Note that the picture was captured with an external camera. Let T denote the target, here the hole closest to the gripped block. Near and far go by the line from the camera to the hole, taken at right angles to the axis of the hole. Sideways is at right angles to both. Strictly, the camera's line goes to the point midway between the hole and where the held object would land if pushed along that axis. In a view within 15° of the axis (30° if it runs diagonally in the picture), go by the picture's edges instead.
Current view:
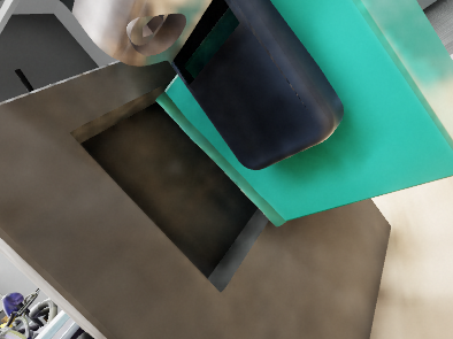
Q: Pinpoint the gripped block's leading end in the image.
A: (253, 124)
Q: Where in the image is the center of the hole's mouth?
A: (213, 159)
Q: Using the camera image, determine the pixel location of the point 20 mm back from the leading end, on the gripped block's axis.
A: (303, 89)
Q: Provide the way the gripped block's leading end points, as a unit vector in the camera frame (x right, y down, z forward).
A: [-0.61, 0.33, 0.72]
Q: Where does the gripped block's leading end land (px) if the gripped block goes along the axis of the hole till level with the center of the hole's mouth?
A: (250, 127)
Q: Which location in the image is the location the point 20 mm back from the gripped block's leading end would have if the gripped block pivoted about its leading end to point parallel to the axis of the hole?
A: (303, 89)
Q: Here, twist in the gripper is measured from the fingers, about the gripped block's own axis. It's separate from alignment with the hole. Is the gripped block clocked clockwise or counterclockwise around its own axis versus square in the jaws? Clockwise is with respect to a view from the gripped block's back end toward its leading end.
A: Counterclockwise
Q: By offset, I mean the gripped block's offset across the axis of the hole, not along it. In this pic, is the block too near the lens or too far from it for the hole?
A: Too far
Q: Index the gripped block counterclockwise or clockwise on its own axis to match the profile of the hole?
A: Clockwise
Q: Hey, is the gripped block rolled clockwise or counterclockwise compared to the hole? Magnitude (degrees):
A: 6° counterclockwise
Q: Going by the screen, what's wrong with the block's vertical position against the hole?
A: It's high
